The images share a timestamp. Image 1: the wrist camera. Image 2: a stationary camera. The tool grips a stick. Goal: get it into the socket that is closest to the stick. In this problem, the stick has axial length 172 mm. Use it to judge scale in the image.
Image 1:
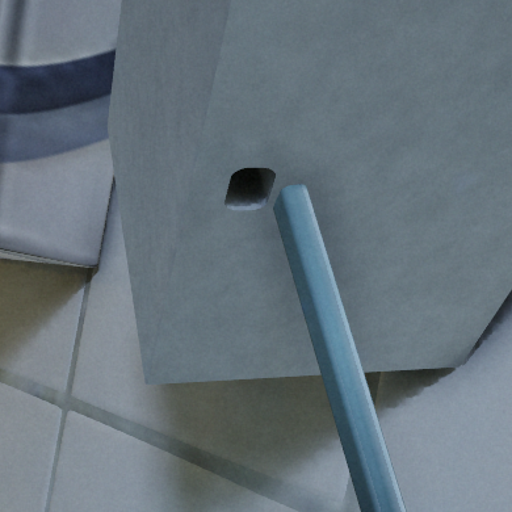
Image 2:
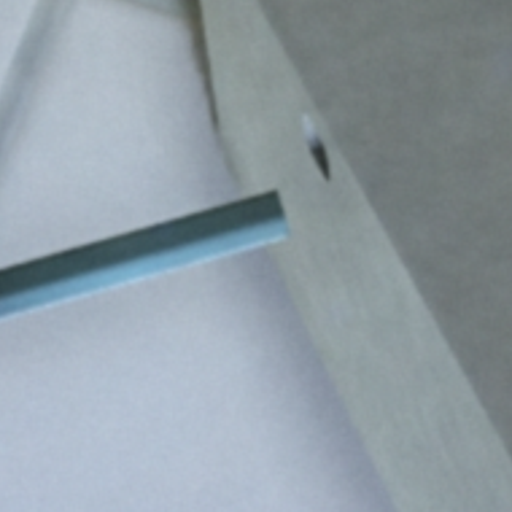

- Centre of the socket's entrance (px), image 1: [249, 189]
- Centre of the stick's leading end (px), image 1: [289, 198]
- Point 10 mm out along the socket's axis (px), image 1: [269, 273]
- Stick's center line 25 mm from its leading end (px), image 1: [366, 455]
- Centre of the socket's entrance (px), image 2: [316, 147]
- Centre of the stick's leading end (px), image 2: [283, 213]
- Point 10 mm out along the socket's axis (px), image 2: [207, 182]
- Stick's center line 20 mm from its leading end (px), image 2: [60, 277]
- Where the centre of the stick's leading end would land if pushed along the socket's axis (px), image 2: [335, 196]
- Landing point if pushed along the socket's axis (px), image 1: [279, 159]
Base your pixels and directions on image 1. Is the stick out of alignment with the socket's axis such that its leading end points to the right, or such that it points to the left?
Left
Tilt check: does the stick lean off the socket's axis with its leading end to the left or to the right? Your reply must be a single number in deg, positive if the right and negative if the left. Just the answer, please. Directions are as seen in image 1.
-2
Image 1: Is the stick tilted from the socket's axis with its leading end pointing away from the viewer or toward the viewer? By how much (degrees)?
Toward, 9°
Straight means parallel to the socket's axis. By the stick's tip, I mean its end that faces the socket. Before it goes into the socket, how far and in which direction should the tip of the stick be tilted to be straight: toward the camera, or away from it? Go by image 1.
9° away from the camera
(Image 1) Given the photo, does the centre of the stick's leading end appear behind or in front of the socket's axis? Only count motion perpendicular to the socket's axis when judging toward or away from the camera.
In front
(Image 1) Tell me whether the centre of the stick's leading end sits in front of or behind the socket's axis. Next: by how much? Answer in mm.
In front, 3.3 mm
